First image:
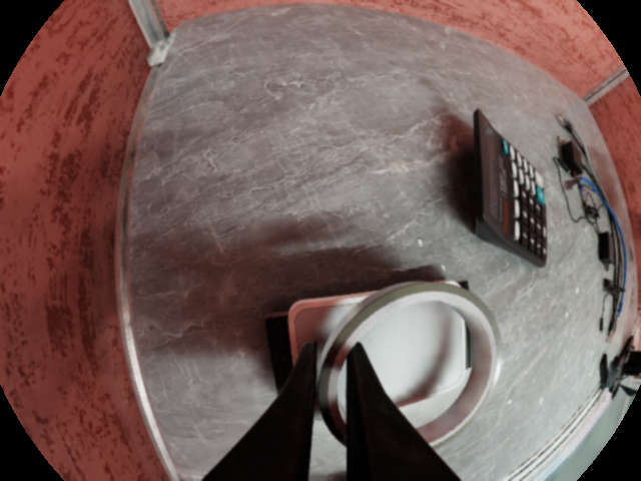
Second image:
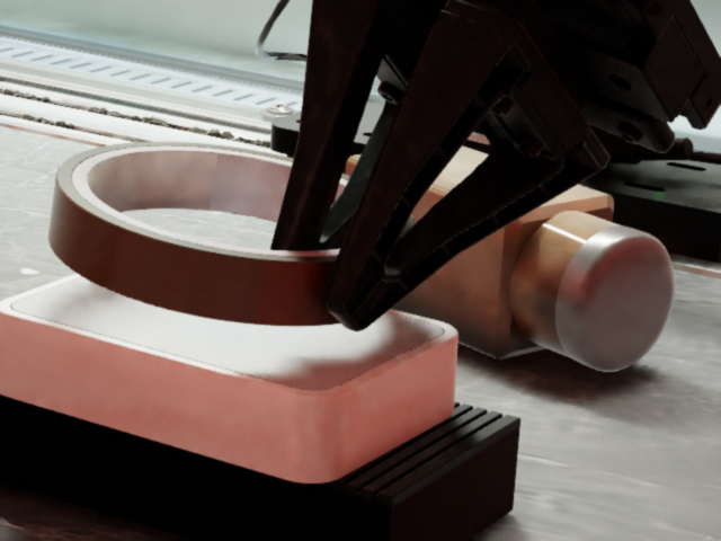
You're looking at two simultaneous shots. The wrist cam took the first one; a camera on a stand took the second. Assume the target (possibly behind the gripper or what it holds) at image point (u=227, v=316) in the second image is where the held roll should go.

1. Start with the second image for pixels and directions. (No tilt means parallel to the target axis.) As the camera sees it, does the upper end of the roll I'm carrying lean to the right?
Yes

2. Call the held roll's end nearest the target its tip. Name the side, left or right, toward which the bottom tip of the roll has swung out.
left

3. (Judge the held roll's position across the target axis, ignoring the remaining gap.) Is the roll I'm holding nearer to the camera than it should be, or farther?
It's farther than it should be.

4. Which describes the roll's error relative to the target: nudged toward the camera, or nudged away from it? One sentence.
It's nudged away from the camera.

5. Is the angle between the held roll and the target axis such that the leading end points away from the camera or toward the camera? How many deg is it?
away, 2°

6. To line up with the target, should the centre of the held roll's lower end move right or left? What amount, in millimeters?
right, 1 mm

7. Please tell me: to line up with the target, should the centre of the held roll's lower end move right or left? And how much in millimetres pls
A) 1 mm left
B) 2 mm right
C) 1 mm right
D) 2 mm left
C
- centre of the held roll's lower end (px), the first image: (410, 371)
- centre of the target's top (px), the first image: (391, 355)
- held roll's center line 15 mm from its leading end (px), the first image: (422, 383)
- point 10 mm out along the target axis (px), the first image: (398, 360)
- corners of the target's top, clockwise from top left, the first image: (285, 303), (462, 277), (466, 384), (301, 426)
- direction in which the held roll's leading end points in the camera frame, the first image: [0.00, 0.15, 0.99]
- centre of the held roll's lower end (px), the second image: (228, 259)
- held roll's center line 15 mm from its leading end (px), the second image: (236, 202)
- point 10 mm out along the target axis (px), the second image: (229, 278)
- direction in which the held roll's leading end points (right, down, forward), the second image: [-0.16, 0.93, 0.32]
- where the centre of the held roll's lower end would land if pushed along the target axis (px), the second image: (225, 306)
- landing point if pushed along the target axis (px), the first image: (400, 364)

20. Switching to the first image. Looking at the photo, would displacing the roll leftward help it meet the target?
Yes
